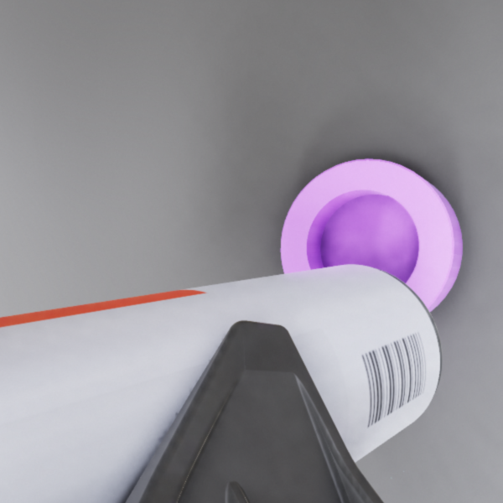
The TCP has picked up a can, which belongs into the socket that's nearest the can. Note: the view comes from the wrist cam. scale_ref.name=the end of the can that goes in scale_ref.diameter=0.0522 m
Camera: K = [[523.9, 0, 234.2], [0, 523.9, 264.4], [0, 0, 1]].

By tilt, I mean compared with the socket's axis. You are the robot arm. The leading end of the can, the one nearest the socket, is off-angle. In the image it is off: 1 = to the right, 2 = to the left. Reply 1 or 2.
1

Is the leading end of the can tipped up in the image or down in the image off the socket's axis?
up

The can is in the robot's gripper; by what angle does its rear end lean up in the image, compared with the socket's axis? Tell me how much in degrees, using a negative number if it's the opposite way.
-4.5

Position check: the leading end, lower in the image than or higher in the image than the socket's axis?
lower
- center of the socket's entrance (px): (359, 247)
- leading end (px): (361, 346)
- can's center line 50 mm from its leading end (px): (257, 386)
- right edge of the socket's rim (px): (419, 246)
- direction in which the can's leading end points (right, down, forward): [0.68, -0.08, 0.73]
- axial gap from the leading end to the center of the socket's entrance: 81.1 mm
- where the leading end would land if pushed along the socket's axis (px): (415, 321)
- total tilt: 13.4°
